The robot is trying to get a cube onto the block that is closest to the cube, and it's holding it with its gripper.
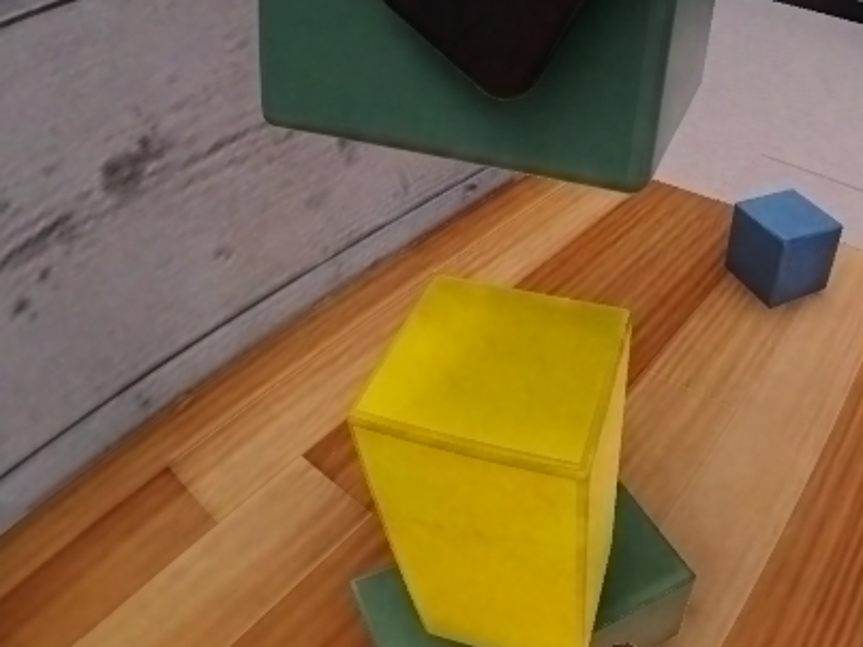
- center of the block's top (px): x=497, y=358
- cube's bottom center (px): x=507, y=103
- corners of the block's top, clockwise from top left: x=435, y=270, x=633, y=306, x=587, y=475, x=340, y=414
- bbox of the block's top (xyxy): [340, 270, 633, 475]
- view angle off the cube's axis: 73°

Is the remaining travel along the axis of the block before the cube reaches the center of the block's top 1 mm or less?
no
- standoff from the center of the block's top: 36 mm
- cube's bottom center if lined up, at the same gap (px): x=486, y=72
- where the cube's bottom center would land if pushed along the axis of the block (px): x=516, y=402

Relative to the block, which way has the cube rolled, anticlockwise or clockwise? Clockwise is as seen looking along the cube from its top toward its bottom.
clockwise

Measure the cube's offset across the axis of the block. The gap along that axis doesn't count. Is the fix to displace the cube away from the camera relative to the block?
Yes

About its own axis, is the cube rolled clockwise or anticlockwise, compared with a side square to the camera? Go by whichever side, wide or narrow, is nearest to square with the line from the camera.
clockwise

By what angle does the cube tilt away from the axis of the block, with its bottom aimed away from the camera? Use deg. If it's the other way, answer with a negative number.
-6

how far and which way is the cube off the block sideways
2 mm right

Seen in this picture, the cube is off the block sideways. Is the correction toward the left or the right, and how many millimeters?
Toward the left, 2 mm
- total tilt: 7°
